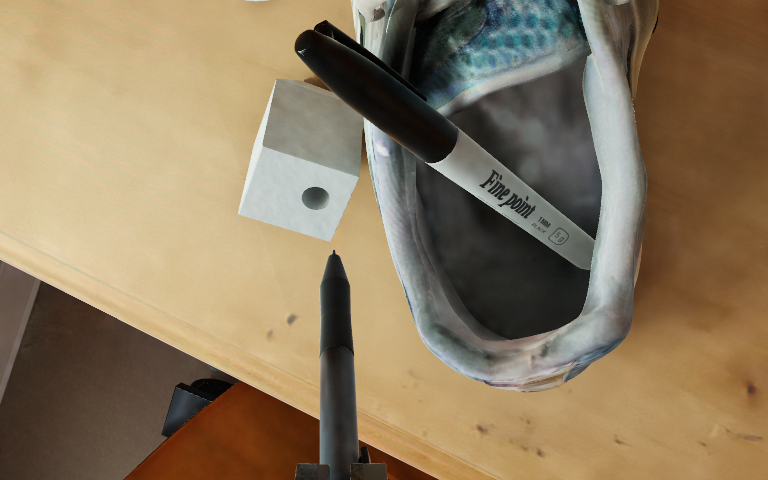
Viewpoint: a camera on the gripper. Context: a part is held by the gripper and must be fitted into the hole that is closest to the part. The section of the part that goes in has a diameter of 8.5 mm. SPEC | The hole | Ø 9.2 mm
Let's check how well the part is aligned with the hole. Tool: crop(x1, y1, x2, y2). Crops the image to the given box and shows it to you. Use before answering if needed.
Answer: crop(260, 140, 430, 310)
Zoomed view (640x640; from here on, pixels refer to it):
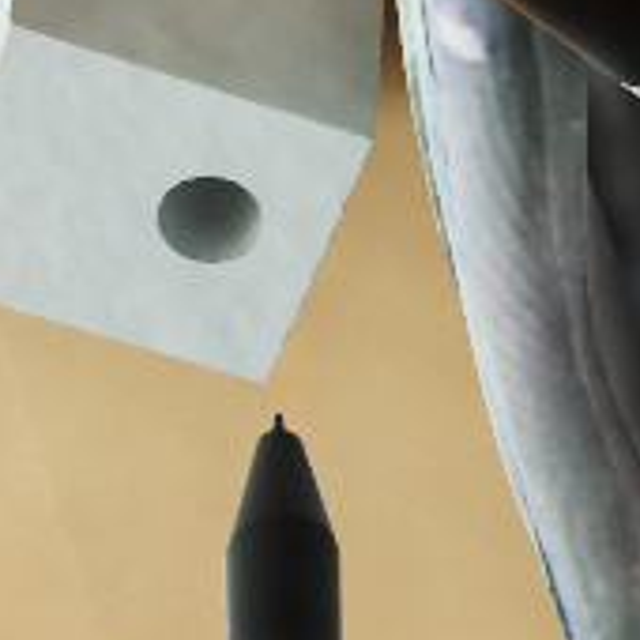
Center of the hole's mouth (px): (209, 220)
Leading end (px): (278, 414)
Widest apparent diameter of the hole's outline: 107 px
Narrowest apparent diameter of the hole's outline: 86 px
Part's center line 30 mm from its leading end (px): (290, 638)
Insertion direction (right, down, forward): [0.01, -0.63, 0.78]
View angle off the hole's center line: 36 deg
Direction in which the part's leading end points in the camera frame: [-0.08, -0.54, 0.84]

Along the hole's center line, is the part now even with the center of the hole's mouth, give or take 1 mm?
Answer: No
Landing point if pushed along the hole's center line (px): (289, 278)
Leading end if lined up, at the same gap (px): (193, 355)

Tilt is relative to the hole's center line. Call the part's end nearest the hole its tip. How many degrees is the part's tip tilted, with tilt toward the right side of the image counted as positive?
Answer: -4°

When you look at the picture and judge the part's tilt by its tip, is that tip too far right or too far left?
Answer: The tip is too far left.

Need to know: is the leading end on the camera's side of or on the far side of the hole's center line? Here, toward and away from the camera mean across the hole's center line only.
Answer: Far side

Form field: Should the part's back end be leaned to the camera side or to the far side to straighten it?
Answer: The back end should be leaned 6° to the far side.

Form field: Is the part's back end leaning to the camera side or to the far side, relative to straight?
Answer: The back end leans 6° to the camera side.
